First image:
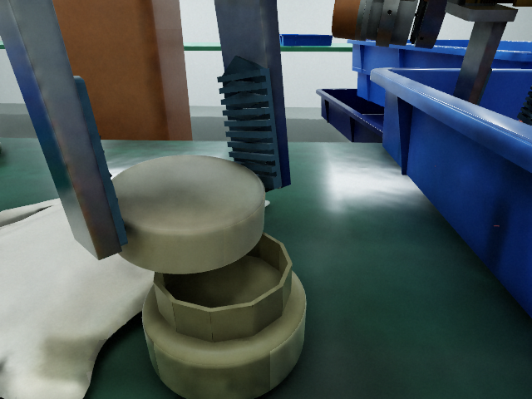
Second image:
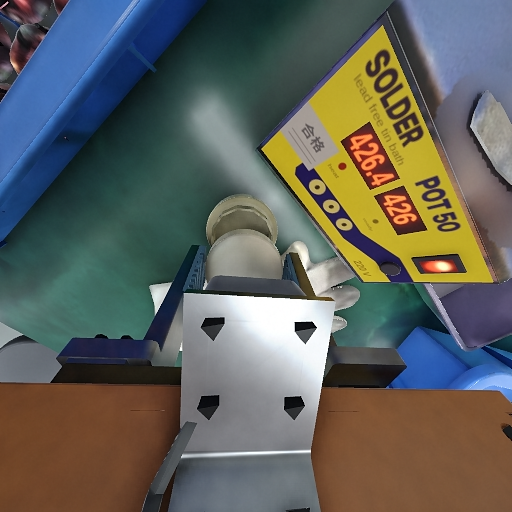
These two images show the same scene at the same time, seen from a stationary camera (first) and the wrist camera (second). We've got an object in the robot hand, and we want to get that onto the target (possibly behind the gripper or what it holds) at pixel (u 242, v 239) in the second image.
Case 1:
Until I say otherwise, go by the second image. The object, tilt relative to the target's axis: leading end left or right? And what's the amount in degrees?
Left, 1 degree

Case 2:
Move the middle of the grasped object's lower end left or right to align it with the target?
Left

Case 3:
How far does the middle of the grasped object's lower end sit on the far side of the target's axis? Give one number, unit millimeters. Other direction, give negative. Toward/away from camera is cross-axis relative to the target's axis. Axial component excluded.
16.0

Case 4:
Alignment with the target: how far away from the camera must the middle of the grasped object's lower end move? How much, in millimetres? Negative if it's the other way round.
-16.0
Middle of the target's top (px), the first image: [223, 260]
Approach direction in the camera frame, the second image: [-0.06, -0.40, 0.91]
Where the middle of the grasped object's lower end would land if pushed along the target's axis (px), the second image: [244, 259]
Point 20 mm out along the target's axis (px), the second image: [242, 249]
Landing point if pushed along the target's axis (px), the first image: [191, 244]
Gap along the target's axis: 8.7 mm
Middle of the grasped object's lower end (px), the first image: [189, 223]
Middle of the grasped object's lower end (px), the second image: [244, 264]
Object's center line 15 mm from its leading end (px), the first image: [187, 186]

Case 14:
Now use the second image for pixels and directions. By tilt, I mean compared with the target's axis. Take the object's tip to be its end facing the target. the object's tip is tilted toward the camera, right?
no

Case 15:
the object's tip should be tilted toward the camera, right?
yes
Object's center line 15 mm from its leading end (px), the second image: [244, 272]
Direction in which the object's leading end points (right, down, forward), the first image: [-0.07, 0.86, 0.51]
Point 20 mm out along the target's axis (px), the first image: [220, 208]
